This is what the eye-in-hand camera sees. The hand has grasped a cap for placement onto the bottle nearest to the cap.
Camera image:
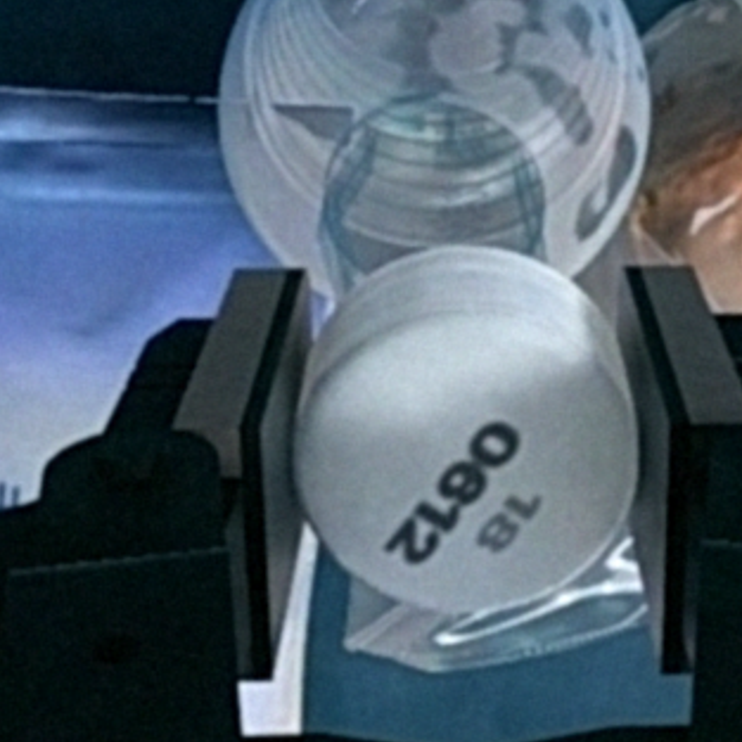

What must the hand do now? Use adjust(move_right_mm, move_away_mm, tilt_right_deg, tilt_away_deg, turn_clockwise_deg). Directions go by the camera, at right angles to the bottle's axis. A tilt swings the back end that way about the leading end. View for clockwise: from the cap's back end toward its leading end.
adjust(-3.3, -4.0, 0, 1, 0)
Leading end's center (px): [465, 387]
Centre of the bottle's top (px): [432, 251]
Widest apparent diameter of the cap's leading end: 317 px
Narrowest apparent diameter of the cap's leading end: 280 px
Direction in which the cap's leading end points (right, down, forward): [-0.05, -0.36, 0.93]
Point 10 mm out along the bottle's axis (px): [432, 290]
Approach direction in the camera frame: [-0.06, -0.37, 0.93]
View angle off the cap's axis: 28°
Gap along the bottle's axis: 23.4 mm
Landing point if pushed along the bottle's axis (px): [462, 284]
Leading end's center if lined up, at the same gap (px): [431, 350]
